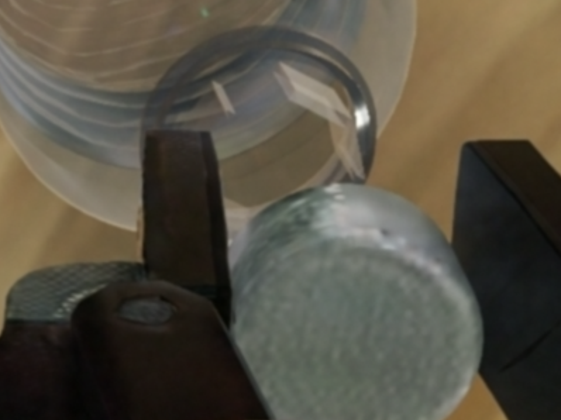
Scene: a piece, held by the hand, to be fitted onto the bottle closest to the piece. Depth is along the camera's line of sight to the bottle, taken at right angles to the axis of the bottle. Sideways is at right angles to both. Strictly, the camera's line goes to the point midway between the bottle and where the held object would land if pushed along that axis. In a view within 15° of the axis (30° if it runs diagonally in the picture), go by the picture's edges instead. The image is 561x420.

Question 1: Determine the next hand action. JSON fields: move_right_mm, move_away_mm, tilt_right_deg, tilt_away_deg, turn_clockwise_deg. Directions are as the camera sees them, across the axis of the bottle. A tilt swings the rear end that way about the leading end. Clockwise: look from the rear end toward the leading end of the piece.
{"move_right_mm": 0.3, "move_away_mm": -3.0, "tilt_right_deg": 6, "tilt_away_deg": 1, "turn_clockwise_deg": 0}

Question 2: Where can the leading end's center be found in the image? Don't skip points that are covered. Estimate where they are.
(337, 293)

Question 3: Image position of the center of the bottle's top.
(277, 173)

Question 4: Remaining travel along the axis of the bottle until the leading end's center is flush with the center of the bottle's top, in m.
0.021 m

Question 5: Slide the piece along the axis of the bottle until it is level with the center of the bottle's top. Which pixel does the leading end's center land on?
(286, 194)
